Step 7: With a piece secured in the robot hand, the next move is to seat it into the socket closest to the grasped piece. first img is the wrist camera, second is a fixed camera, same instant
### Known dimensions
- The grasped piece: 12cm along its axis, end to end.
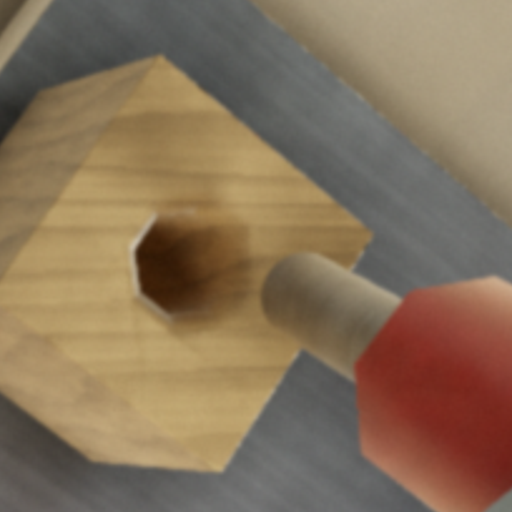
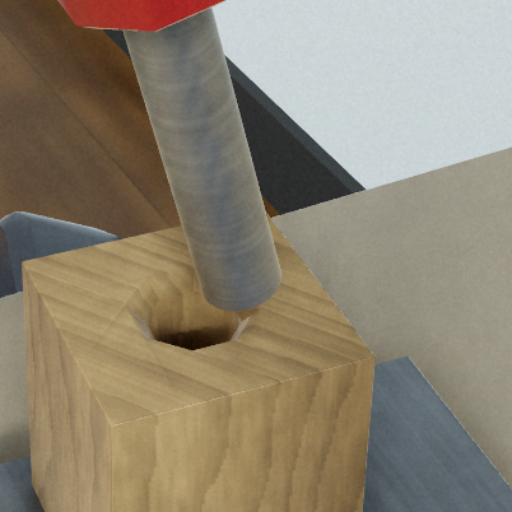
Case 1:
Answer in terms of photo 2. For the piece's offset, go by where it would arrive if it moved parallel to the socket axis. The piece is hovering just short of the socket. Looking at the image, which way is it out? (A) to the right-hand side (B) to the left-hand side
A
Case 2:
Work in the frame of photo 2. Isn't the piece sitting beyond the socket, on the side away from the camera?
No
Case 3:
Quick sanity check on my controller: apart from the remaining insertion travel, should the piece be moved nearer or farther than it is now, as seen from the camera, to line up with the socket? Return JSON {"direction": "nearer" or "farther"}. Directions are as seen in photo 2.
{"direction": "farther"}
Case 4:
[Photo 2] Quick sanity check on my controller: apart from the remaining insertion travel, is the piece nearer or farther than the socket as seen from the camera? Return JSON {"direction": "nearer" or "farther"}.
{"direction": "nearer"}
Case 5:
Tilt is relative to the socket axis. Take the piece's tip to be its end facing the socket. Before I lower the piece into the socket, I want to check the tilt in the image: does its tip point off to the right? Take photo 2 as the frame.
Yes
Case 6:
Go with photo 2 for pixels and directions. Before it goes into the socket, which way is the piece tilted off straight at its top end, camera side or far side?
Camera side
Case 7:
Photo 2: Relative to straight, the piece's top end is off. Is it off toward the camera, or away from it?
toward
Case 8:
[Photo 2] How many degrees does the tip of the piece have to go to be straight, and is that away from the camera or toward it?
7.5°, toward the camera
